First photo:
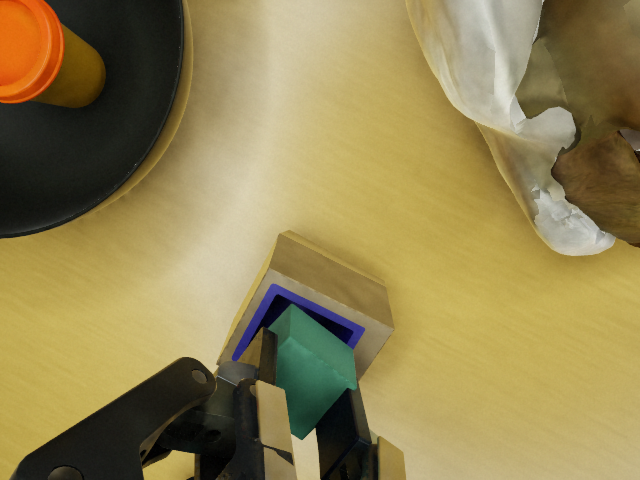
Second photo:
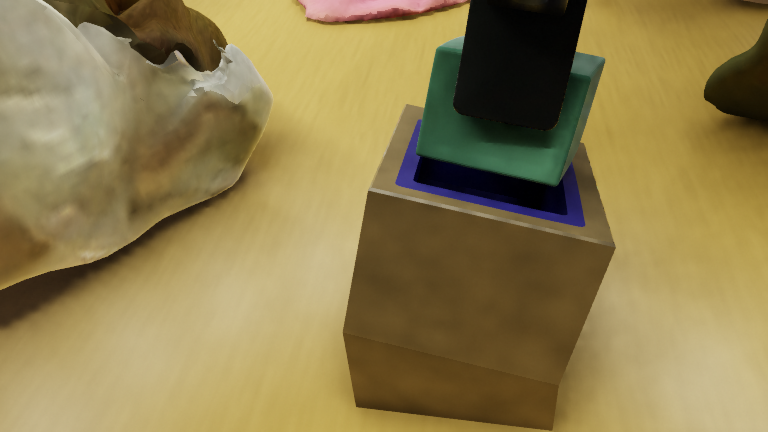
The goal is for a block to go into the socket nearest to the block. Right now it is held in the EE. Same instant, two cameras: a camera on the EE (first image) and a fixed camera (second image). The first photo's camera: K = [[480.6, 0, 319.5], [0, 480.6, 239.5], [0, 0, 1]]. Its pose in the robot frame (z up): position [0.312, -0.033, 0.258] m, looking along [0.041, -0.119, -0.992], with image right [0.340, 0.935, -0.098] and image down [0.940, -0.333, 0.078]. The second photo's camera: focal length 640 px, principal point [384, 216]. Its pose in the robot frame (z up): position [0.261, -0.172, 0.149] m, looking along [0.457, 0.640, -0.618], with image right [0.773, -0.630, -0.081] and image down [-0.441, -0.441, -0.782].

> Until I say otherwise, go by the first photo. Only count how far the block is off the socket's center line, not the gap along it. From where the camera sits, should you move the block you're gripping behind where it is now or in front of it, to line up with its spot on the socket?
In front

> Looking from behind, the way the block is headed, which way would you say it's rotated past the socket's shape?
Clockwise.

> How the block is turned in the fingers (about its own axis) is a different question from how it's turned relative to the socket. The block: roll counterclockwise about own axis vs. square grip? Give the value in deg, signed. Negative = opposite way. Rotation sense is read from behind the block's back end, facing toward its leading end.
-8

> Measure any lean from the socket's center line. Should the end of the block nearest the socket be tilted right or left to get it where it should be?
right

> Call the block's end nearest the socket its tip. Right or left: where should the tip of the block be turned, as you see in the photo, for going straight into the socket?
right
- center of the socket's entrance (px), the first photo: [297, 345]
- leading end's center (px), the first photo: [298, 352]
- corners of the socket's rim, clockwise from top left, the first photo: [276, 293], [356, 332], [316, 392], [240, 357]
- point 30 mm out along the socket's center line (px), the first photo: [291, 390]
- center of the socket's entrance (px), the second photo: [492, 166]
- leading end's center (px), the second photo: [500, 154]
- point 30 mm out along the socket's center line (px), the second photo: [525, 46]
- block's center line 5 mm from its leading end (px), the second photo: [504, 135]
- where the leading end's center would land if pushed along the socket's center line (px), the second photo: [497, 165]
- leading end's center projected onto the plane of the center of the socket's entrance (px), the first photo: [298, 348]
